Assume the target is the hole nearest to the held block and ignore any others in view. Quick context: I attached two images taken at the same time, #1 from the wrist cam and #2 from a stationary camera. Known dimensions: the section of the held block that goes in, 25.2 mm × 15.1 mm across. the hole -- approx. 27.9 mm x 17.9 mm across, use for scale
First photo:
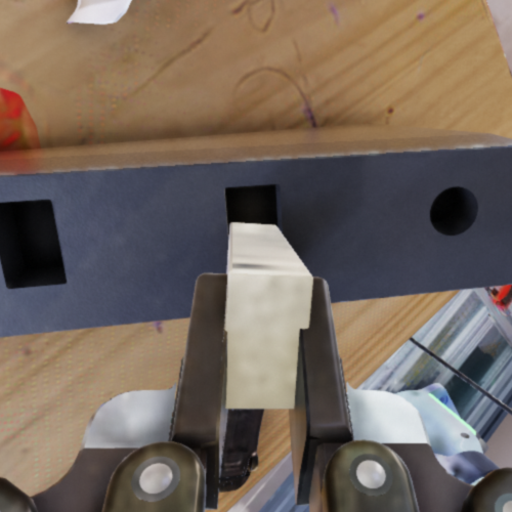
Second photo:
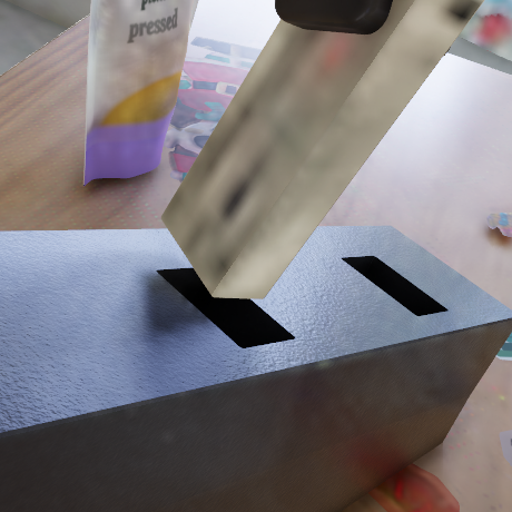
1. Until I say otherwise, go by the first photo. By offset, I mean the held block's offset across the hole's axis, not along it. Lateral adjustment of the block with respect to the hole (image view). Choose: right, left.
Right
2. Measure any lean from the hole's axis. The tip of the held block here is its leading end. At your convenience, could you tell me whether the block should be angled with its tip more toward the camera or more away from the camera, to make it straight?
Toward
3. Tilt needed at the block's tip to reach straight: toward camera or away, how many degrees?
Toward, 10.0°
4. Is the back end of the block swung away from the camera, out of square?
No
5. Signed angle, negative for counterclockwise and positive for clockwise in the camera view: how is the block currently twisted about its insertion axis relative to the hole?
8.1°
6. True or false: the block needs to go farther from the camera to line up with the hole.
False
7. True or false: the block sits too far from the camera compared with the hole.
True
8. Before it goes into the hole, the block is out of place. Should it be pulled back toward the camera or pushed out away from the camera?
Pulled back
